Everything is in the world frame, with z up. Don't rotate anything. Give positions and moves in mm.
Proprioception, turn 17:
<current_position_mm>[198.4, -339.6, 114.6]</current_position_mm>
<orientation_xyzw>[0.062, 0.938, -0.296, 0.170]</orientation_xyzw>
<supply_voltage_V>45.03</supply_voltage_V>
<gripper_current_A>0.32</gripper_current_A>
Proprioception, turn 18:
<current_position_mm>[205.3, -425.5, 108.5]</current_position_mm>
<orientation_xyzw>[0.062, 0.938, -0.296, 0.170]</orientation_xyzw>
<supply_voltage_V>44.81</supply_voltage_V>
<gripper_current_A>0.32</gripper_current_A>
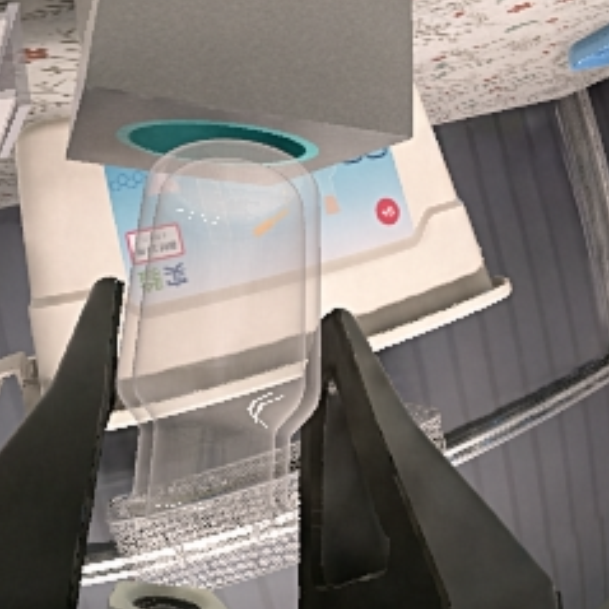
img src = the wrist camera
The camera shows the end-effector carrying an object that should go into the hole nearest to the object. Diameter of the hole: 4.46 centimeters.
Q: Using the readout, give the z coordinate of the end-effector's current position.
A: 108.5 mm

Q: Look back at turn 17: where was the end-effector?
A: [198.4, -339.6, 114.6]

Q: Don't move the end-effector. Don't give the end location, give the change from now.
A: [0.0, 0.0, 0.0]
